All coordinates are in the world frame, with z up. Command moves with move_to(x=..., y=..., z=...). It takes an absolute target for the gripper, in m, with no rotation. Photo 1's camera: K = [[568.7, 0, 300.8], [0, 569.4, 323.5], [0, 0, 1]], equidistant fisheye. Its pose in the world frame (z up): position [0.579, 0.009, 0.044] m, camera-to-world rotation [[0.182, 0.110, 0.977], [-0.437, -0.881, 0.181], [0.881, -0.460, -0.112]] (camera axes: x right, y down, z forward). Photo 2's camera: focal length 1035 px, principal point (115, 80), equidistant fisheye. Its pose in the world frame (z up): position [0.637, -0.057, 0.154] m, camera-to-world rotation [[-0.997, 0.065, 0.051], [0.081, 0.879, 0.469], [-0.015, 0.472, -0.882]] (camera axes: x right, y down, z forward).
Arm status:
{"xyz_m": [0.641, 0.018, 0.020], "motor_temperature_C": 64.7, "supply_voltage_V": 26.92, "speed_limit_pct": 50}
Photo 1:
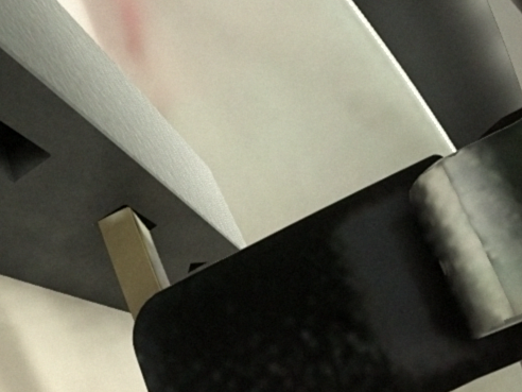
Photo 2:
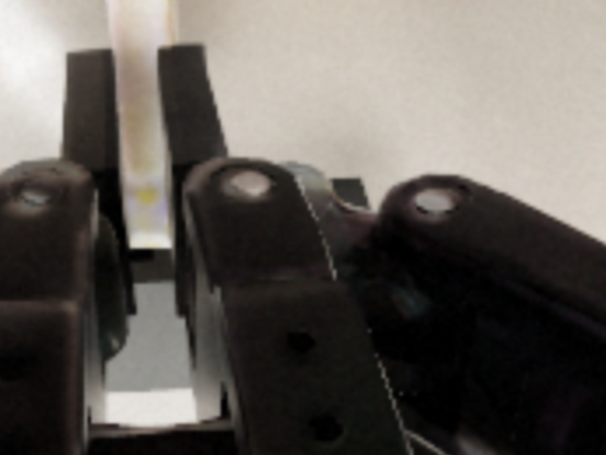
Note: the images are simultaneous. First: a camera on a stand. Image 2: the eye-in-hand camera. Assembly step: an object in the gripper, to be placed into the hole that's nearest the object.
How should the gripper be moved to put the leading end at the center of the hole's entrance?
move_to(x=0.647, y=0.021, z=0.018)
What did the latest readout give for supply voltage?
26.92 V
